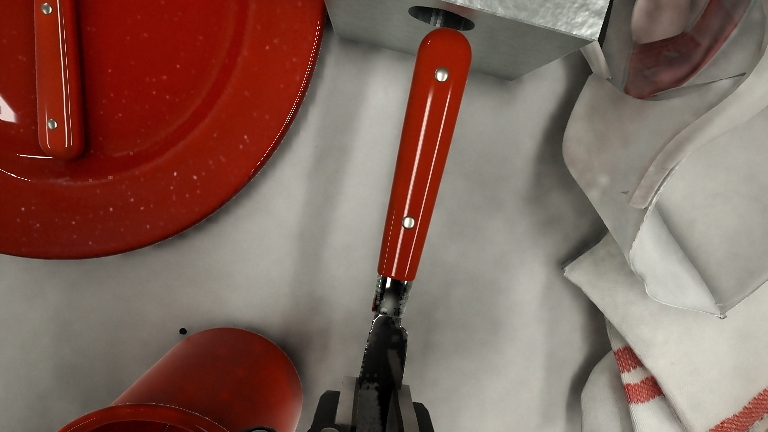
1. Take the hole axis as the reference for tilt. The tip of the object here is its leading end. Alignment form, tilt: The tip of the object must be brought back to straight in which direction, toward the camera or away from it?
The tip must be brought back 4° toward the camera.

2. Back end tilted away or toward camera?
toward

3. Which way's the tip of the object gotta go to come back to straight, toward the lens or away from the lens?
Toward

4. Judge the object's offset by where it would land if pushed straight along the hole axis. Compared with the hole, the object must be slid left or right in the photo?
Left

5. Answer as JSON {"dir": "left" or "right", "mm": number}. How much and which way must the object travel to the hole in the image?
{"dir": "left", "mm": 3.8}

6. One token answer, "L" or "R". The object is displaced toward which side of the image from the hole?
R
